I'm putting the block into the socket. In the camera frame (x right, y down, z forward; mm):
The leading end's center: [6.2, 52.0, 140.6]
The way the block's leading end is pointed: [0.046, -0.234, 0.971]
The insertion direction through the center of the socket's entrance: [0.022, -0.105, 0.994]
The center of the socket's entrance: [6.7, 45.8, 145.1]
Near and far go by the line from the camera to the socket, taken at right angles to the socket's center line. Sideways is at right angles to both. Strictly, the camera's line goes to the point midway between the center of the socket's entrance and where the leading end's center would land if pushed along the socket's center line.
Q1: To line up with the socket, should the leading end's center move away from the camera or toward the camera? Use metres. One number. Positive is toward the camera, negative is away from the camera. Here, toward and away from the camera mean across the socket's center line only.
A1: 0.006

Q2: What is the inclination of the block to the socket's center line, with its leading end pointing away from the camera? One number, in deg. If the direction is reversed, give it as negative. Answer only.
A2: -7.5

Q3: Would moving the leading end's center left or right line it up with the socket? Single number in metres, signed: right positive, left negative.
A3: 0.001

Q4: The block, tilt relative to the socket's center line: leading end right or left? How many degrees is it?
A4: right, 1.8°
